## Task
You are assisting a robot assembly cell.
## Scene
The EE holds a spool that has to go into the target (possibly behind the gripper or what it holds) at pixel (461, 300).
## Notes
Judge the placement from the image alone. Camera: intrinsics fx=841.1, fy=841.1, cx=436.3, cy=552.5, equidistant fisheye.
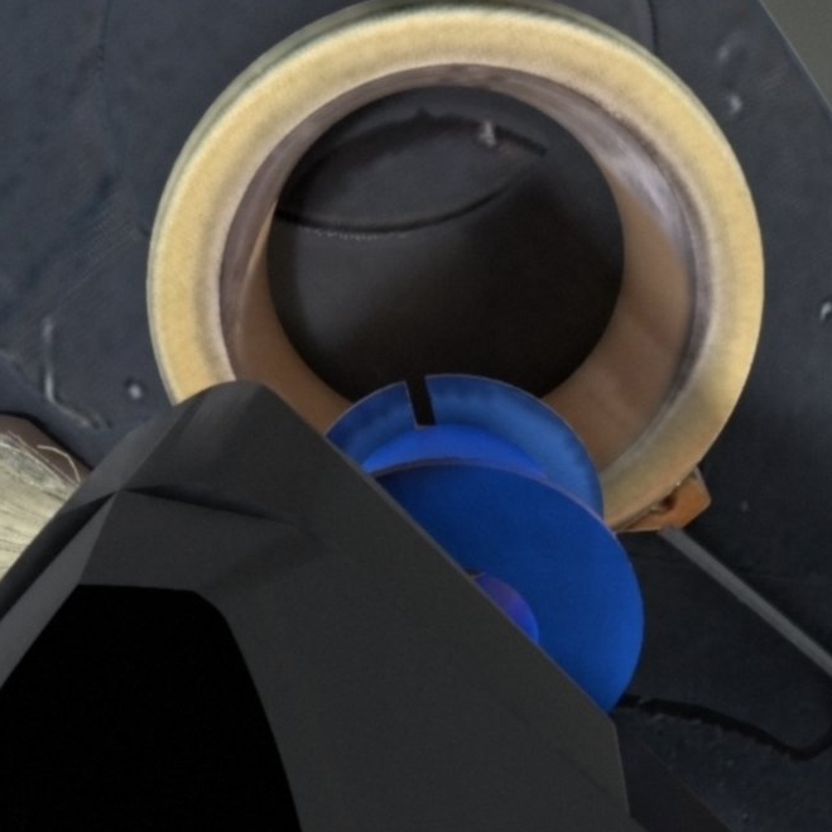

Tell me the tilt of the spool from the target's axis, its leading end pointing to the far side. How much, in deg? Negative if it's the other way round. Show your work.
If it were straight, the spool would be seen about 26° from end-on
It's seen about 28° from end-on
Its rear end leans 28 - 26 = 2° to the far side, so its leading end points to the near side
So: -2
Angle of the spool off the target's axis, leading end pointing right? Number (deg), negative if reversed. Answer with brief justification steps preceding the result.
Leading end at (450, 520)
10 mm back along its center line: (450, 550)
If it were straight, that would be at (453, 548)
The difference has a component of 3.6 px left
At about 6.51 px/mm, that's 3.6 / 6.51 = 0.6 mm
Its rear end leans asin(0.6 / 10) = 3° that way, so its leading end points right
So: 3
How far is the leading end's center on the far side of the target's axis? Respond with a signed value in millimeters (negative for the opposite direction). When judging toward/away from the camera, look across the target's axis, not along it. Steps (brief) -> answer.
Leading end at (450, 520), target at (461, 300)
Gap along the axis ≈ 12.1 mm
Pushed straight in, it lands at (446, 491)
Its miss has a component of 185.2 px to the far side
Scale that way ≈ 5.6 px/mm
Offset = 185.2 / 5.6 = 33.1 mm
So: 33.1
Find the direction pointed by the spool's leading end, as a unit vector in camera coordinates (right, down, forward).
[0.01, -0.50, 0.87]
